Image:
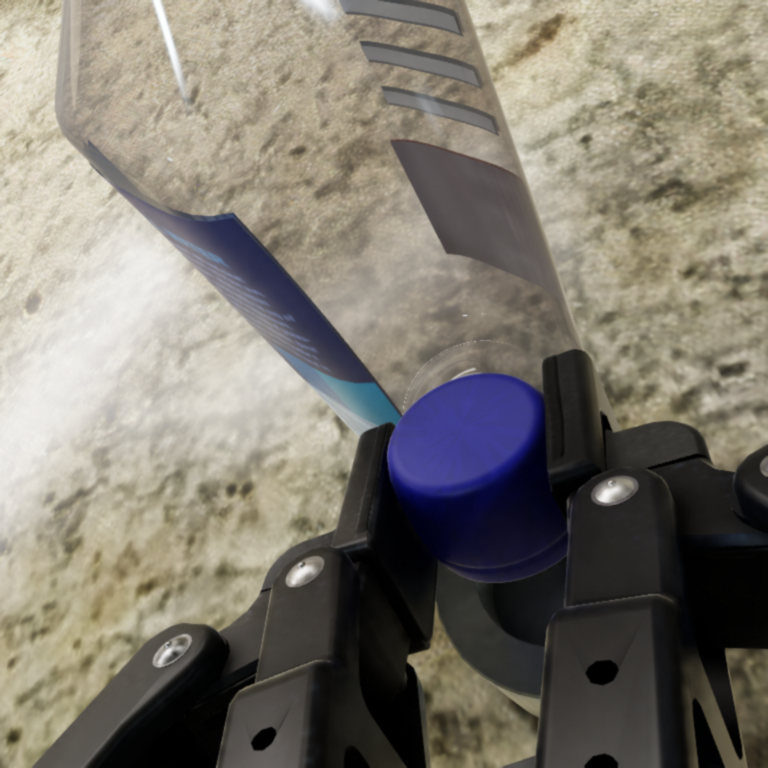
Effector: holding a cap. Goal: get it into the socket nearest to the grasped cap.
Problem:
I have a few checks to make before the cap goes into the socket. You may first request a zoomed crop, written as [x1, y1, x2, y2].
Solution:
[370, 380, 730, 740]
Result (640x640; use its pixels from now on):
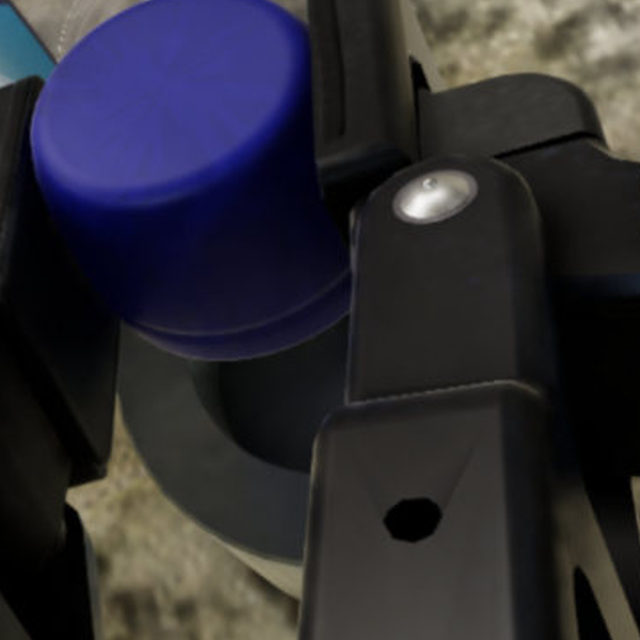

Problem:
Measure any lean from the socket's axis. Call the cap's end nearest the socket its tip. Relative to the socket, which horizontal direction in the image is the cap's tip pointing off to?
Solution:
Right

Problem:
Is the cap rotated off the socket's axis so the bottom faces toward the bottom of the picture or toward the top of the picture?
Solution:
down

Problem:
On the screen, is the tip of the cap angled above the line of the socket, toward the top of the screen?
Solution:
No

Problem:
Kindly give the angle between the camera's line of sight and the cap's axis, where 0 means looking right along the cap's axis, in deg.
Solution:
42

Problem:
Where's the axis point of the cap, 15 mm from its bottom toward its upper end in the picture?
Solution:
(200, 135)

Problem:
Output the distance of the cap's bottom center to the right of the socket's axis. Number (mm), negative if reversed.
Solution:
0.6

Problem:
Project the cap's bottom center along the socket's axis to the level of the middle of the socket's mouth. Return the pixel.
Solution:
(326, 345)

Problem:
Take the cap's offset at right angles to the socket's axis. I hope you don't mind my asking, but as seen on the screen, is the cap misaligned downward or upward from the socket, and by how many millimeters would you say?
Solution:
Downward, 1.6 mm

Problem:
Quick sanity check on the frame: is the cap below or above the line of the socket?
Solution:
Below

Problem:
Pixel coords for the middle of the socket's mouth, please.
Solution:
(319, 332)

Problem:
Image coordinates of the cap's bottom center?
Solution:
(251, 235)

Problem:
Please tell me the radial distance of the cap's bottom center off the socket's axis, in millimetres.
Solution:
1.7
